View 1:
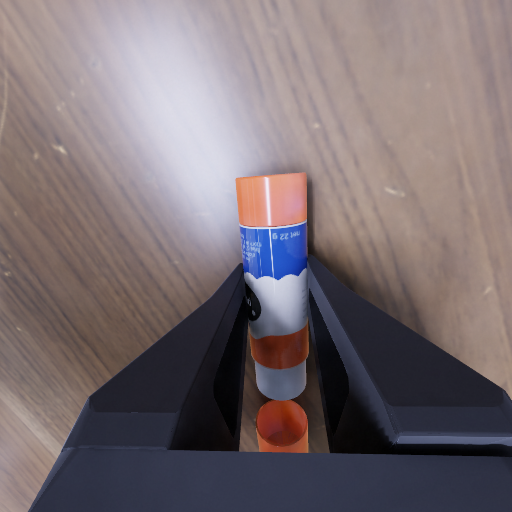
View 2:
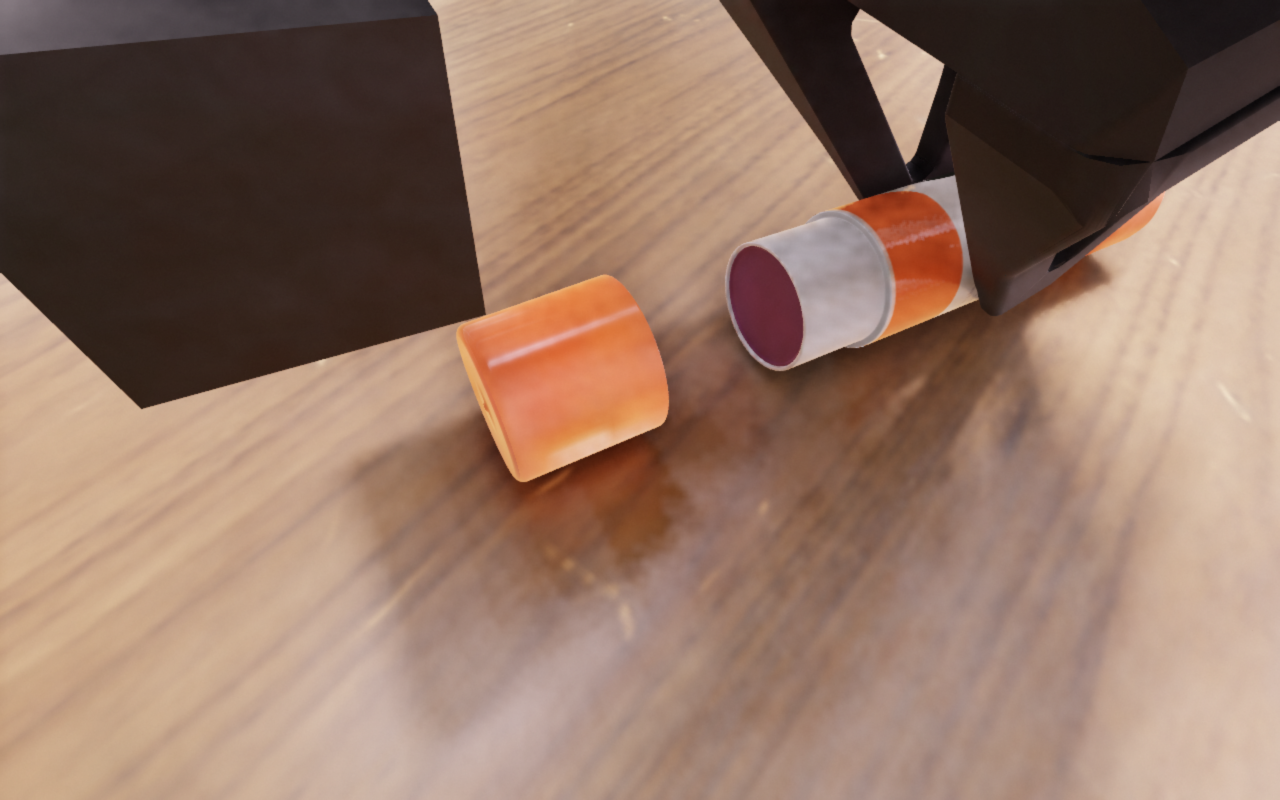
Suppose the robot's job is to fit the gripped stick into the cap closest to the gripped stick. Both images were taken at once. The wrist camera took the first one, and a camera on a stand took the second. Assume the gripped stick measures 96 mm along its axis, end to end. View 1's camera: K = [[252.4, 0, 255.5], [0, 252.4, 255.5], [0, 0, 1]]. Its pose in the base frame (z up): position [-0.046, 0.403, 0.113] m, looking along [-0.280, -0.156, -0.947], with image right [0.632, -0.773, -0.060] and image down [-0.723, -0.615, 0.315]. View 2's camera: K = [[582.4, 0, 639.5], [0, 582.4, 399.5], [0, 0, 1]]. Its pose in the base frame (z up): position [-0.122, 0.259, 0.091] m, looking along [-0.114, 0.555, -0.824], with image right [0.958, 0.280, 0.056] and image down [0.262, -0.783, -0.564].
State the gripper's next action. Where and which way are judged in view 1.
Move the gripped stick 1.7 mm left. Then slide it straight in.
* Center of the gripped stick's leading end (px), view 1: (281, 379)
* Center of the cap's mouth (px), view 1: (281, 420)
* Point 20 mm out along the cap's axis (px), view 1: (278, 390)
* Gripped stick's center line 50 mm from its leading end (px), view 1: (276, 286)
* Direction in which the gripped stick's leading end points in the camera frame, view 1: [0.07, 0.95, 0.30]
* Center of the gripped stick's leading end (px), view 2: (761, 308)
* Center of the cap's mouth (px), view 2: (628, 352)
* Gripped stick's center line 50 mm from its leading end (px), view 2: (957, 238)
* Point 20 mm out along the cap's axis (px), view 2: (726, 315)
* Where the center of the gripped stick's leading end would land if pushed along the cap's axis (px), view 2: (633, 358)
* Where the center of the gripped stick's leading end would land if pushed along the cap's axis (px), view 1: (284, 420)
